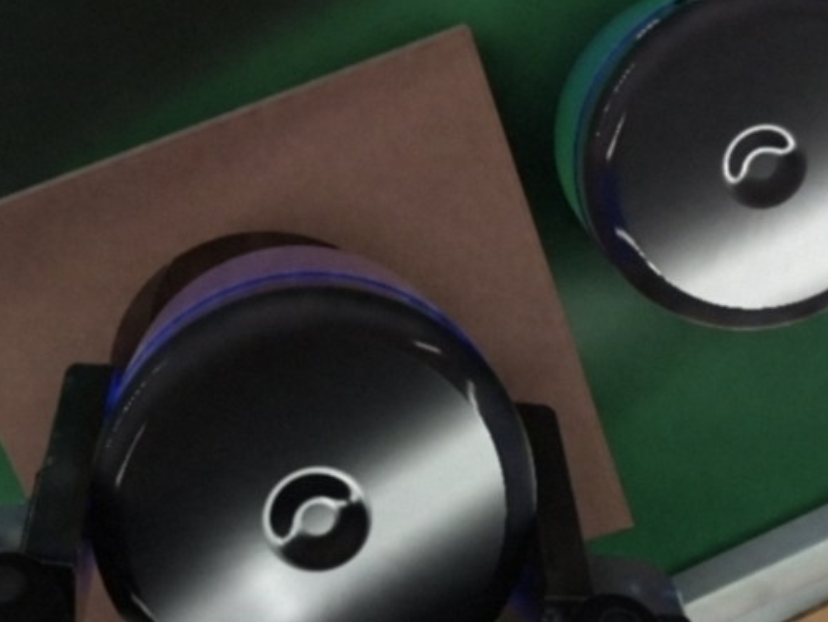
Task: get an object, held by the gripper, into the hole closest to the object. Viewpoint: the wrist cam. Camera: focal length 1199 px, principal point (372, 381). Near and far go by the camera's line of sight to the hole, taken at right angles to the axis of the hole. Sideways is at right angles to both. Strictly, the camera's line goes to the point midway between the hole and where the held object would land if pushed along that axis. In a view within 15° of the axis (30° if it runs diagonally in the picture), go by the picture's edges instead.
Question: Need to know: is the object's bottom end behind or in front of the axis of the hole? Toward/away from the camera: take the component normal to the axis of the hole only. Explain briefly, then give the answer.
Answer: Leading end at (300, 420), hole at (271, 394)
Gap along the axis ≈ 15.4 mm
Pushed straight in, it lands at (309, 392)
Its miss has a component of 16.2 px toward the viewer
Scale that way ≈ 5.19 px/mm
Offset = 16.2 / 5.19 = 3.1 mm
Answer: In front

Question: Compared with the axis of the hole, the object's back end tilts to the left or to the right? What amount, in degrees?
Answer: 6 degrees right

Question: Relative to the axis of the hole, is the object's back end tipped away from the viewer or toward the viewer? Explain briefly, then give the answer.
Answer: Leading end at (300, 420)
50 mm back along its center line: (316, 511)
If it were straight, that would be at (257, 546)
The difference has a component of 50.8 px toward the viewer
At about 7.05 px/mm, that's 50.8 / 7.05 = 7.2 mm
Its back end leans asin(7.2 / 50) = 8° that way, so its leading end points away from the viewer
Answer: Toward
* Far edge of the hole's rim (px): (217, 534)
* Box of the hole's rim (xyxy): [109, 231, 435, 545]
